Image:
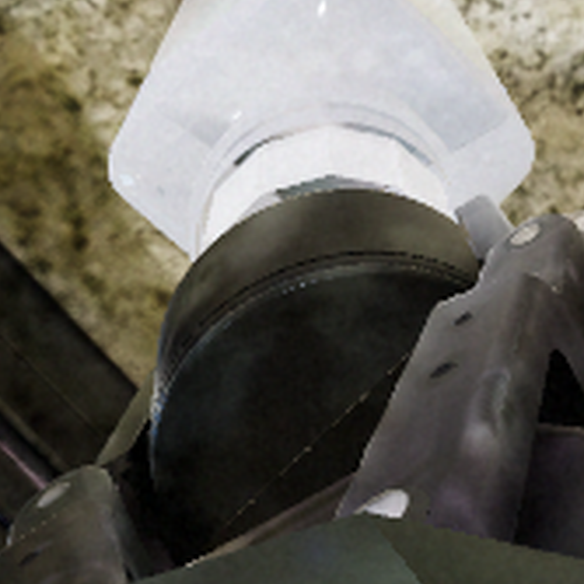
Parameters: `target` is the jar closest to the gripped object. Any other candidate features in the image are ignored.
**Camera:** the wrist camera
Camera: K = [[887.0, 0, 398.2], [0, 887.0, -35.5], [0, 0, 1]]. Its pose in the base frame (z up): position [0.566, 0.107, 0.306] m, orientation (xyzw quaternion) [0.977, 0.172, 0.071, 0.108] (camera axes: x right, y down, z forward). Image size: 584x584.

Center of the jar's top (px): (332, 294)
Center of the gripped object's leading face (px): (335, 339)
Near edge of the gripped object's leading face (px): (329, 186)
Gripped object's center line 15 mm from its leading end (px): (349, 412)
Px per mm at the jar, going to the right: 6.0
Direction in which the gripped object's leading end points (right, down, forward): [-0.19, -0.28, 0.94]
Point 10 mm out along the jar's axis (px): (334, 332)
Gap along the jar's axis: 12 mm
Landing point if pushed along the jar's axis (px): (333, 292)
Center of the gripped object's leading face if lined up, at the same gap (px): (334, 341)
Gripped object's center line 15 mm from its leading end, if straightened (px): (339, 409)

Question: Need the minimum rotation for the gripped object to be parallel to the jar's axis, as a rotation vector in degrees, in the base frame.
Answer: [-1, -6, 0]

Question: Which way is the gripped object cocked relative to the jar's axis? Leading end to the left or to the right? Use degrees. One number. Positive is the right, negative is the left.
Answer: -5.2

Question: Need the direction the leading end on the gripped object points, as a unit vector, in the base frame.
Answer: [-0.10, 0.01, -0.99]

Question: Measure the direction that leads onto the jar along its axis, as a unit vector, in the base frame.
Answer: [0.00, 0.00, -1.00]

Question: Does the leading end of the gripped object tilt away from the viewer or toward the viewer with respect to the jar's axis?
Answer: Toward
